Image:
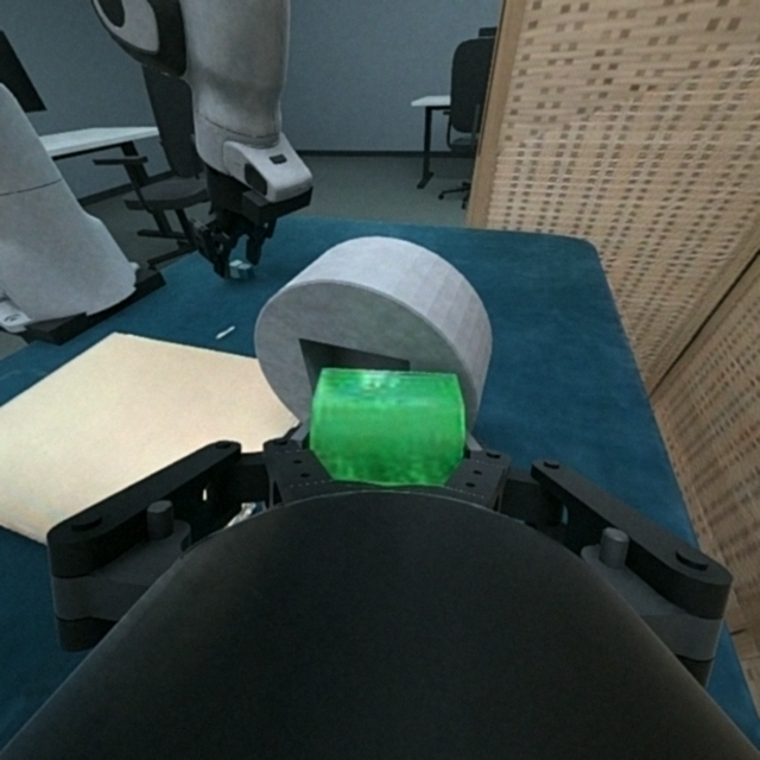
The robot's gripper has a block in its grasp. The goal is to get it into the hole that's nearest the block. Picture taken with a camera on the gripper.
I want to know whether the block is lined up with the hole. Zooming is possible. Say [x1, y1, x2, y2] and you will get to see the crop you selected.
[260, 280, 600, 620]
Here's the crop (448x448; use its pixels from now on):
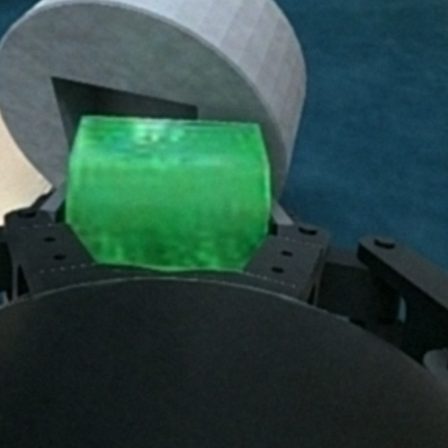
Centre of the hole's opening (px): [127, 146]
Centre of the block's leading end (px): [166, 181]
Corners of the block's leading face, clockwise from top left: [81, 114], [259, 122], [235, 236], [91, 229]
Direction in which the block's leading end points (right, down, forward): [0.03, -0.59, 0.81]
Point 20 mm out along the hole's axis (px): [107, 178]
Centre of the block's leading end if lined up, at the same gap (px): [111, 171]
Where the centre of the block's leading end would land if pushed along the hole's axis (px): [179, 154]
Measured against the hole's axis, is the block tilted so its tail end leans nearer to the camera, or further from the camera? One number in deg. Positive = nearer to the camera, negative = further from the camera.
+14.0
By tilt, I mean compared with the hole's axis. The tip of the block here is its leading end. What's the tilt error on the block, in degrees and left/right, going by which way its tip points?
15.2° left
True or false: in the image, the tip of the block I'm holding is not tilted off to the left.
False
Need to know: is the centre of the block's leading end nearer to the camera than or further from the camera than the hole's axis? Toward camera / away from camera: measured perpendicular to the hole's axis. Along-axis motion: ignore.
Nearer
